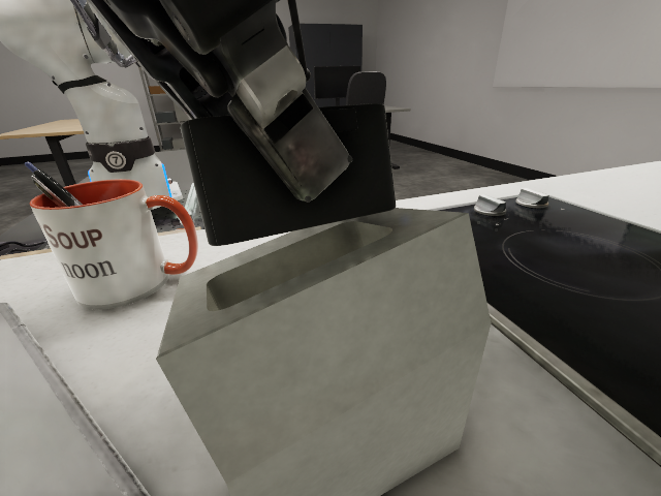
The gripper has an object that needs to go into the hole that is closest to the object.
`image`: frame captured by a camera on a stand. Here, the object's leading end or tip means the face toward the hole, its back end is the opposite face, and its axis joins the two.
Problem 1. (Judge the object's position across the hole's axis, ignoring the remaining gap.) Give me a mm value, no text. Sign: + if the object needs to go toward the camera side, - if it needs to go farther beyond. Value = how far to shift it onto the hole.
5
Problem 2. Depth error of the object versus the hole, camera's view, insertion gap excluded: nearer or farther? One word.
farther
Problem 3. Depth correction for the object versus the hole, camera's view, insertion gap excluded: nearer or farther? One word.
nearer
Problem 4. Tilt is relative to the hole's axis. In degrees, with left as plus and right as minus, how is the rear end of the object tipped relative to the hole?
-10°
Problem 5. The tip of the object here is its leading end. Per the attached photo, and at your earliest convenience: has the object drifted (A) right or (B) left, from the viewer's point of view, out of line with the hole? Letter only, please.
A
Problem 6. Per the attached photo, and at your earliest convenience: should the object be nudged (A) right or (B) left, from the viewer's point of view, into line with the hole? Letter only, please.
B
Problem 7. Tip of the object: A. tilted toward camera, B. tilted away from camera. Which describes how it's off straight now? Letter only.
A
